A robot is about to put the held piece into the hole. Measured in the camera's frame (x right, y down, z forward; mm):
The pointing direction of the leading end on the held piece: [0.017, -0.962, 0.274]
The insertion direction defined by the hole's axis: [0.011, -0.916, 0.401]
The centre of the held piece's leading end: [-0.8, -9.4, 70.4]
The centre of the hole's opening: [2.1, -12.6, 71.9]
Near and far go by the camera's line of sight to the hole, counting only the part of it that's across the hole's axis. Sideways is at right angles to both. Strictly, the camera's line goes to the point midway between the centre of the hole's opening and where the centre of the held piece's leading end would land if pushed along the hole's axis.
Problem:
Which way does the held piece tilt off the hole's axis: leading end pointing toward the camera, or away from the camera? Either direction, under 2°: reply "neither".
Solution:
toward

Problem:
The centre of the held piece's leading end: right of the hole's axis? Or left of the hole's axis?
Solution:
left

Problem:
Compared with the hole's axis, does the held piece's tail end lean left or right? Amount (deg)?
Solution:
0°
